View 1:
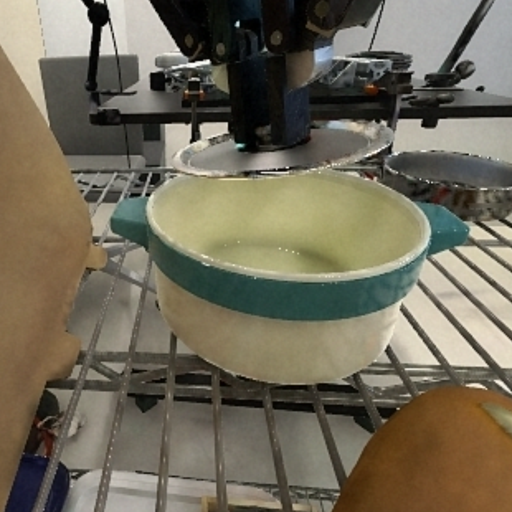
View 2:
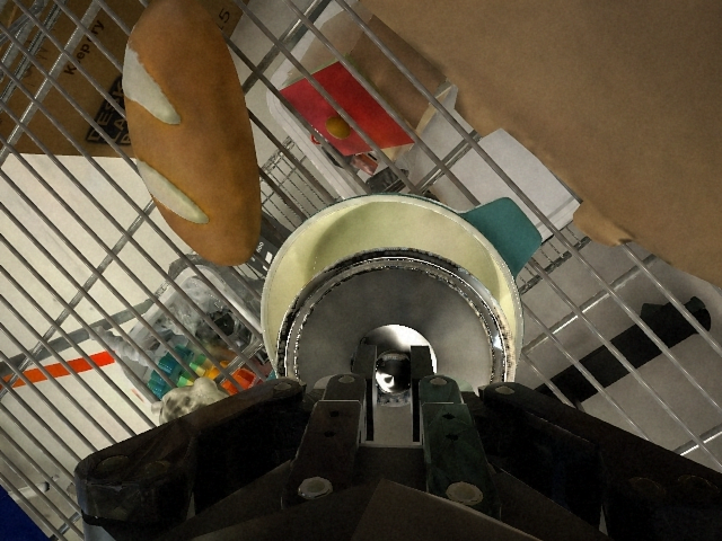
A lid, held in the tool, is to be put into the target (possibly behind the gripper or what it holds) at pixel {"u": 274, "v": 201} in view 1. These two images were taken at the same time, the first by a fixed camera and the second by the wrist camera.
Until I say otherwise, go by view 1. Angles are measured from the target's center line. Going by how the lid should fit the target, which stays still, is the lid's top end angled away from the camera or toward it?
The top end is angled 1.7 degrees away from the camera.
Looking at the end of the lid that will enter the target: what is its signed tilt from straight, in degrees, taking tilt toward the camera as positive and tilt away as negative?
1.7°
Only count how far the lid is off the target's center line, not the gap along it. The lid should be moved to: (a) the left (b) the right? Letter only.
b
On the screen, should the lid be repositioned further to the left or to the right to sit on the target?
It should be repositioned further to the right.
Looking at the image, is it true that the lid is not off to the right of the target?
Yes
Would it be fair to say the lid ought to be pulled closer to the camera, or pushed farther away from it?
pulled
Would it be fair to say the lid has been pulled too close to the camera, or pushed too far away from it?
pushed
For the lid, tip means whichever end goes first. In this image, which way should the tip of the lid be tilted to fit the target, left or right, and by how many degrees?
Left, 9.1 degrees
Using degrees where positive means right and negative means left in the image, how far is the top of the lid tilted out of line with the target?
-9.1°
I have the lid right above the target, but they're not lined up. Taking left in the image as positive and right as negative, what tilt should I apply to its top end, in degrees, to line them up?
-9.1°
